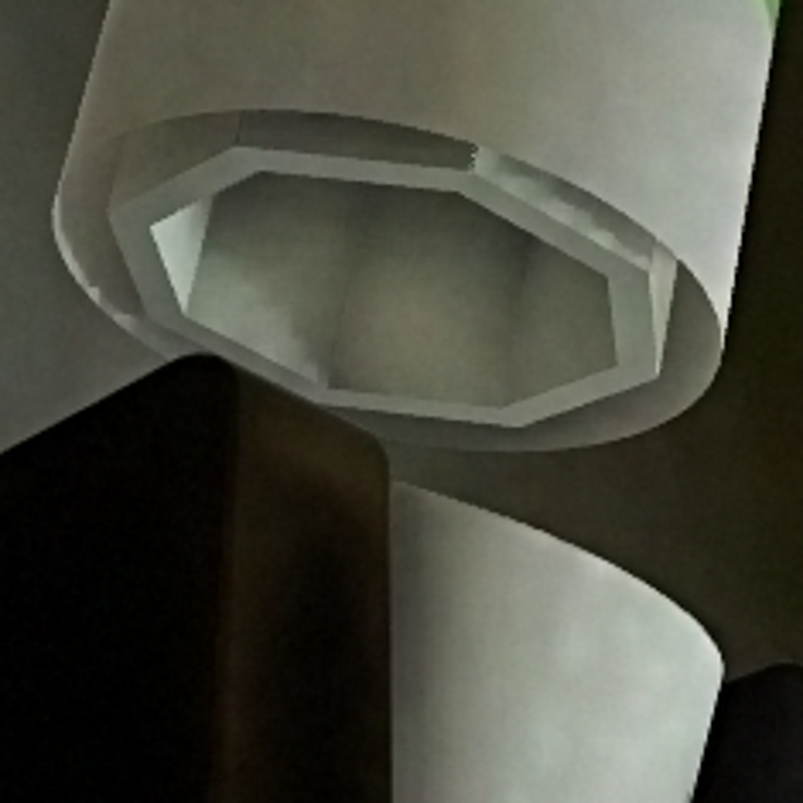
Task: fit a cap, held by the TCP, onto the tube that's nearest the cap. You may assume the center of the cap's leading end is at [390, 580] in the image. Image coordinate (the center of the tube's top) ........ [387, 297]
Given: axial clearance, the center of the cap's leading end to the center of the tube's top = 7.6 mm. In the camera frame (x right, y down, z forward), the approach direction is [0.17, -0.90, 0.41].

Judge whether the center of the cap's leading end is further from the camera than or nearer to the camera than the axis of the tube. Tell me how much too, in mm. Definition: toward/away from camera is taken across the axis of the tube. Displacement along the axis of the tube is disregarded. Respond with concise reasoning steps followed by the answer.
Leading end at [390, 580], tube at [387, 297]
Gap along the axis ≈ 7.6 mm
Pushed straight on, it lands at [428, 385]
Its miss has a component of 77.3 px further from the camera
Scale that way ≈ 12.47 px/mm
Offset = 77.3 / 12.47 = 6.2 mm
Answer: further, 6.2 mm
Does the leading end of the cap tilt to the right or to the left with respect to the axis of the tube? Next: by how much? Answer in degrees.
right, 4°
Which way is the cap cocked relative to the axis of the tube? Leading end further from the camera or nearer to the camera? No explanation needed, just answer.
nearer
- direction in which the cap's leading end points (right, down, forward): [0.25, -0.92, 0.30]
